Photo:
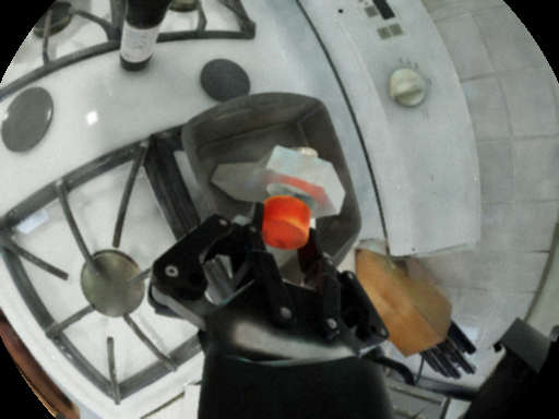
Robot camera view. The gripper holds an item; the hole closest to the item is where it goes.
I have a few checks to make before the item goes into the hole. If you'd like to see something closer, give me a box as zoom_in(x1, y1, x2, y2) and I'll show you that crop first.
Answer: zoom_in(230, 170, 340, 280)
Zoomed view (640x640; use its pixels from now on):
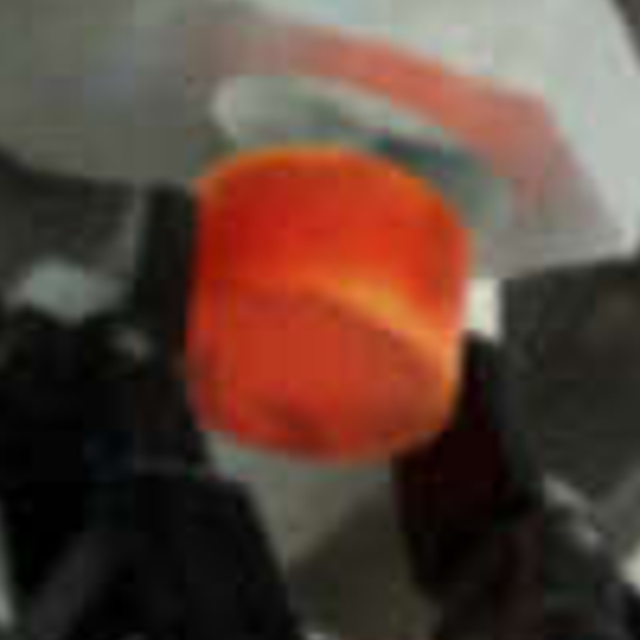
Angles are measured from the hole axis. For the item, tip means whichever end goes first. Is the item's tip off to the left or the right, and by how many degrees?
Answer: The left, 6°
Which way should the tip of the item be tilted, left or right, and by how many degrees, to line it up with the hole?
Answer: Right, 6 degrees
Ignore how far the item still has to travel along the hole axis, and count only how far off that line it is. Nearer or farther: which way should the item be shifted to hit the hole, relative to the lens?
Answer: Nearer
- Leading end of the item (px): (328, 245)
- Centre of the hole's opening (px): (361, 160)
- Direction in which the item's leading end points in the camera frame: [0.21, -0.76, 0.62]
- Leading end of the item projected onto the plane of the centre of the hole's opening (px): (349, 192)
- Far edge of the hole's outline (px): (342, 208)
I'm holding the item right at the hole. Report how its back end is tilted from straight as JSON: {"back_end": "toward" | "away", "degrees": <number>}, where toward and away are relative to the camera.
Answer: {"back_end": "toward", "degrees": 21}
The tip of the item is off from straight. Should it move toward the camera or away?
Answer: toward
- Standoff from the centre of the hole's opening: 9.0 mm
